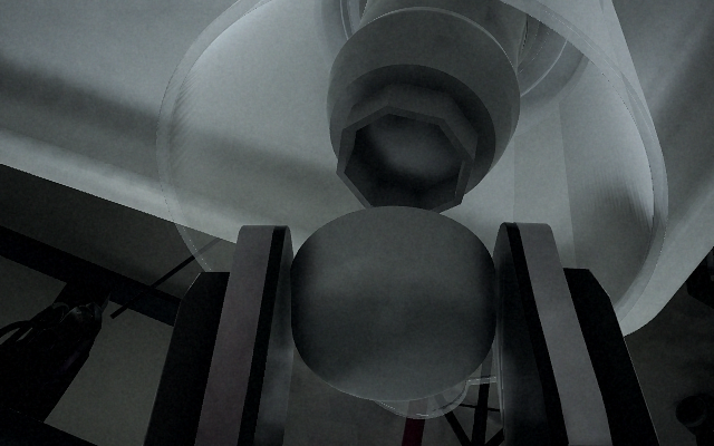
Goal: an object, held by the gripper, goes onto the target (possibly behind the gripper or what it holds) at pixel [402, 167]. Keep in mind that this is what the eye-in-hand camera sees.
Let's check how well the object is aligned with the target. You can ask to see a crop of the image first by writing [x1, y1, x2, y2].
[190, 0, 630, 440]
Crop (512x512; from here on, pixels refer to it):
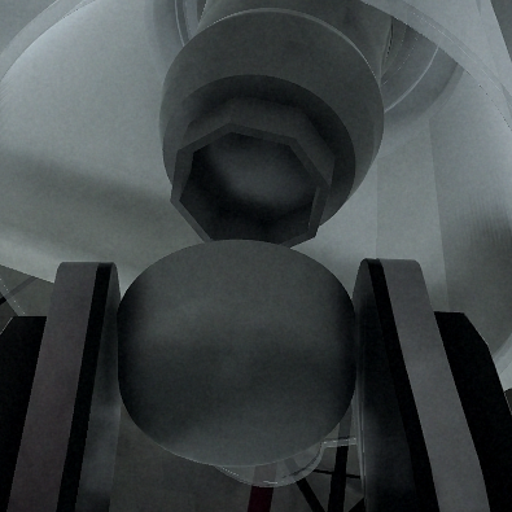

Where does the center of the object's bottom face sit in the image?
(235, 333)

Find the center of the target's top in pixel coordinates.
(247, 194)

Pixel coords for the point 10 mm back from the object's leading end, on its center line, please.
(236, 392)

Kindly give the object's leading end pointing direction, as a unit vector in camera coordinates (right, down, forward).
[0.02, -0.64, 0.77]

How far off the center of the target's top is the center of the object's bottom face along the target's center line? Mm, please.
26 mm

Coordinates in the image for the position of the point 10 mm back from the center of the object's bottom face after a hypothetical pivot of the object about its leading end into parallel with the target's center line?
(220, 391)

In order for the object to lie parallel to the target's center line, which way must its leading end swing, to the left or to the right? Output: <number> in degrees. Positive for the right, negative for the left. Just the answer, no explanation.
+11

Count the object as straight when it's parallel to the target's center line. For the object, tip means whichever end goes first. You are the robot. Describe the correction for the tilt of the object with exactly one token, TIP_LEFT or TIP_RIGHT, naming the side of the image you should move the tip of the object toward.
TIP_RIGHT

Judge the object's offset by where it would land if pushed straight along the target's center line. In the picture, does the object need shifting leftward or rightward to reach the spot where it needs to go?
It needs shifting leftward.

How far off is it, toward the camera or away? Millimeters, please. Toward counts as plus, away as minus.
-3 mm

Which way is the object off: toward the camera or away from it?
Away from the camera, 3 mm.

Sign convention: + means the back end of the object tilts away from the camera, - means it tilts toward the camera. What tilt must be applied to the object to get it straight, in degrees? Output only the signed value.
+3

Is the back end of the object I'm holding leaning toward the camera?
Yes.
